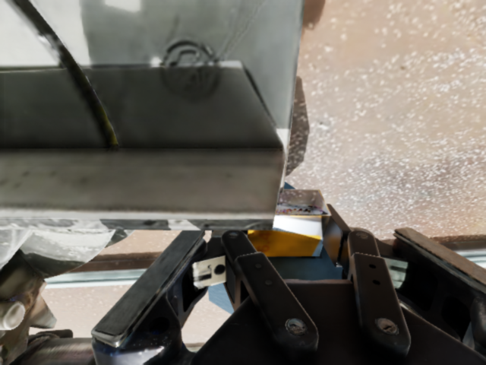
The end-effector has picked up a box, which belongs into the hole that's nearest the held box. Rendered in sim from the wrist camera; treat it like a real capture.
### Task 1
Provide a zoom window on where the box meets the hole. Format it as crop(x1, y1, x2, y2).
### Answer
crop(210, 160, 360, 310)
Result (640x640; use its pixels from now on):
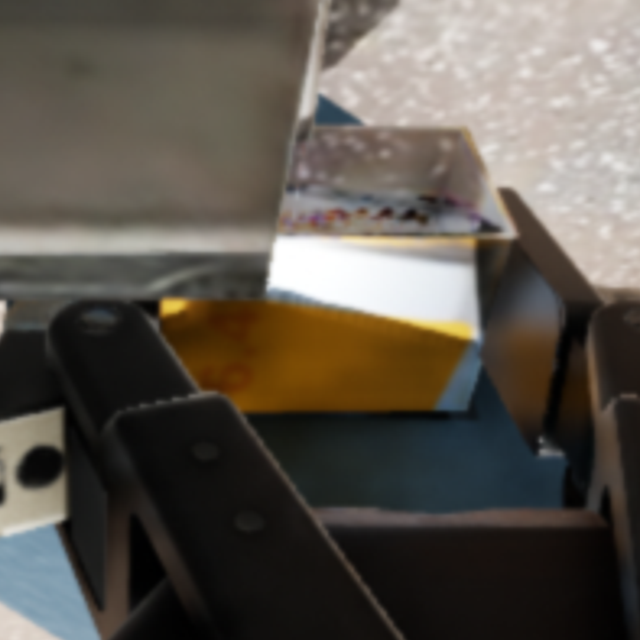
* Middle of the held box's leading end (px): (292, 347)
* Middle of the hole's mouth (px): (289, 338)
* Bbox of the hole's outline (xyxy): [119, 266, 480, 420]
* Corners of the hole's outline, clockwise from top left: (122, 266), (437, 273), (480, 420), (119, 413)
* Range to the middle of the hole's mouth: 18.5 cm
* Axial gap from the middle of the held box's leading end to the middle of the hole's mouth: 1.0 mm
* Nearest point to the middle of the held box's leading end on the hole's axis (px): (290, 334)
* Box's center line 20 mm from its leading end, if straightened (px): (307, 258)
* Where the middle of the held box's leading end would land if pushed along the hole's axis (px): (291, 351)
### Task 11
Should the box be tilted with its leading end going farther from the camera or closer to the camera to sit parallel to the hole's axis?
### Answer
Farther
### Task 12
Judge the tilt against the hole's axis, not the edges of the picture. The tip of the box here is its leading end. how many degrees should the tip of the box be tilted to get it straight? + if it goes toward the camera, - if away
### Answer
-3°
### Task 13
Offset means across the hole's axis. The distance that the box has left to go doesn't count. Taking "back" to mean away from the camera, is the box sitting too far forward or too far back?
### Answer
too far forward
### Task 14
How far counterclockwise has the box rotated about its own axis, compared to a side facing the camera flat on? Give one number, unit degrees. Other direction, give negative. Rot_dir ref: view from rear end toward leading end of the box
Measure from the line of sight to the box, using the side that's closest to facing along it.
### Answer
15
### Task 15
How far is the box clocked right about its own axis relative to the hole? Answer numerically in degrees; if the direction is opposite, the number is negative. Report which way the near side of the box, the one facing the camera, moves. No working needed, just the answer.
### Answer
2
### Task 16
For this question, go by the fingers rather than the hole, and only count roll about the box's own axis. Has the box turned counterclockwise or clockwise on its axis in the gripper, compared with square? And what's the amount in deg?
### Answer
2 deg counterclockwise
